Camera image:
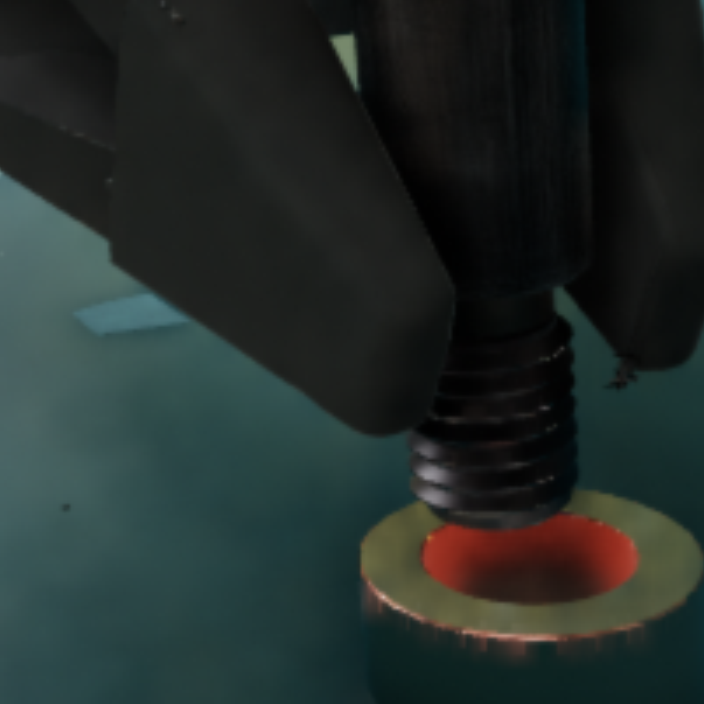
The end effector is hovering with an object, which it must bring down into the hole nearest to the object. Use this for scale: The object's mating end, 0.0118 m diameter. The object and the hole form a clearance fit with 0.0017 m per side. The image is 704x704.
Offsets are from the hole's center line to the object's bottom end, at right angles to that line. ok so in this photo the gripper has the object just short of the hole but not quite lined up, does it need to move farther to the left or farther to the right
farther to the right
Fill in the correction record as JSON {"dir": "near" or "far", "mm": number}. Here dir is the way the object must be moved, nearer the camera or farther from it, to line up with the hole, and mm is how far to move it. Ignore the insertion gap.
{"dir": "far", "mm": 3.4}
